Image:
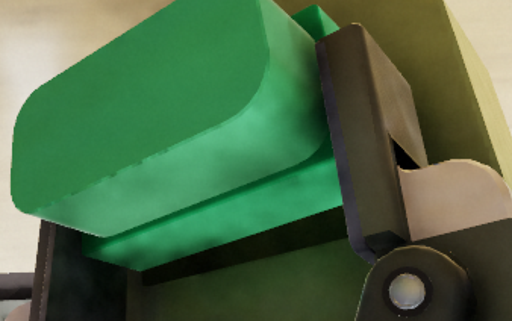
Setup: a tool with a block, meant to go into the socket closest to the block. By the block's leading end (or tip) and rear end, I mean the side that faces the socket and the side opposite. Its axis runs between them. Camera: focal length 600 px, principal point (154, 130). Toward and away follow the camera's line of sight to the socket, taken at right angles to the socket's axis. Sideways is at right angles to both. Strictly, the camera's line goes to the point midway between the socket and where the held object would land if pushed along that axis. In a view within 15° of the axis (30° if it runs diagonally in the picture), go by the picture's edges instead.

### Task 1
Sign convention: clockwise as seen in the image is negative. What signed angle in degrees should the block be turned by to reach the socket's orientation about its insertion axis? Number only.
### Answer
-2.4
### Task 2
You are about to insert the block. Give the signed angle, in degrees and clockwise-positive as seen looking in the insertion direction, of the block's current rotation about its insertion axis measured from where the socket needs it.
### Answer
-2.4°
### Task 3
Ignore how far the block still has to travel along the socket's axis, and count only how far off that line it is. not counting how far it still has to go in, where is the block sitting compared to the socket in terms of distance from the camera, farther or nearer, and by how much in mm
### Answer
farther, 1.6 mm
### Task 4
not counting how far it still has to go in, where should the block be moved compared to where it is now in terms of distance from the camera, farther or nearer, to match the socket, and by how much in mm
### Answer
nearer, 1.6 mm
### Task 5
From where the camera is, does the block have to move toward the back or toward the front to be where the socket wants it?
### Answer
front
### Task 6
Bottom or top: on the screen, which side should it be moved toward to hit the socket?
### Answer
bottom
